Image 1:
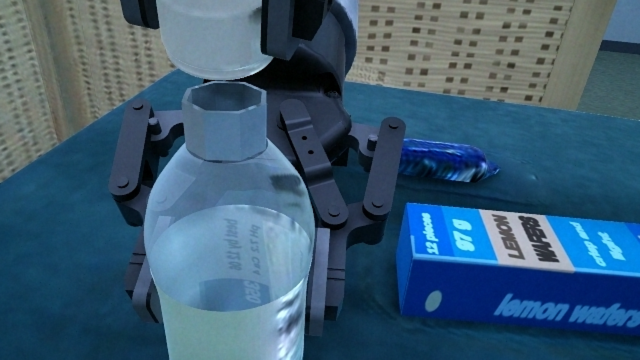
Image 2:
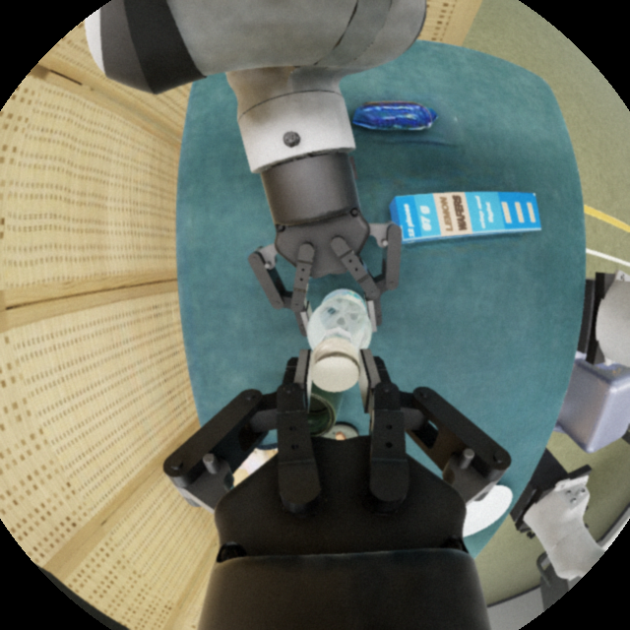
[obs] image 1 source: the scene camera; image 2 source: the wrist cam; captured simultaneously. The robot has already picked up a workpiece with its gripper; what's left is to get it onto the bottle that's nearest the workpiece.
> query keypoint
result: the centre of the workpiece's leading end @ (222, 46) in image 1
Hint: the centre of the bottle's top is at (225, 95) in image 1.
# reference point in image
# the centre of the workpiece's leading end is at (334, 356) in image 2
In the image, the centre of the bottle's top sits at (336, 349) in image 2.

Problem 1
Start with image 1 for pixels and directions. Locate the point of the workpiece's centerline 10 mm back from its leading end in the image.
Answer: (219, 13)
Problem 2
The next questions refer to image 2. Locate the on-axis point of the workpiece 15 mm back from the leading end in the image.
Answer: (335, 371)
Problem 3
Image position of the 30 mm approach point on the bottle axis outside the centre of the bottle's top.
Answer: (332, 364)
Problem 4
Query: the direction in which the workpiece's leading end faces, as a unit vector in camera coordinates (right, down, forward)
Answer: [0.03, -0.48, 0.88]
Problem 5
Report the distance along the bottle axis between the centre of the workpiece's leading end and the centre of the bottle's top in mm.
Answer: 14.8 mm
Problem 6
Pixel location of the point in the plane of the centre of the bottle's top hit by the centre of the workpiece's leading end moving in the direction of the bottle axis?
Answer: (336, 349)
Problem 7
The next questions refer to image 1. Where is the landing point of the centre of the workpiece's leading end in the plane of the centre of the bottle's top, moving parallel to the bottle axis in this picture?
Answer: (224, 96)
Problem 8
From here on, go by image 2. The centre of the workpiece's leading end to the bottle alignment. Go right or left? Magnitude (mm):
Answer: 0.0 mm
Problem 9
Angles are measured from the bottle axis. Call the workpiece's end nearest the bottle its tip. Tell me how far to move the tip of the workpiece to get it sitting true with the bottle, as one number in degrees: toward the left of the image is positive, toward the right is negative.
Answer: -8.9°
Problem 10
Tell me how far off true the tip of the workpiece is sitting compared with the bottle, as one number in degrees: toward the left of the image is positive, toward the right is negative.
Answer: 8.9°
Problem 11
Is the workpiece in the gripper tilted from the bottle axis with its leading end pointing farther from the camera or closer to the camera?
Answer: closer
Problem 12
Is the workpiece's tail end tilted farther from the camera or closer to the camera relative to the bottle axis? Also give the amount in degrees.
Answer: farther, 16.3°
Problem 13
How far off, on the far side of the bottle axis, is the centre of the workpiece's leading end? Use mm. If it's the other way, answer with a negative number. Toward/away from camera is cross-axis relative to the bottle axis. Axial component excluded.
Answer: 0.2
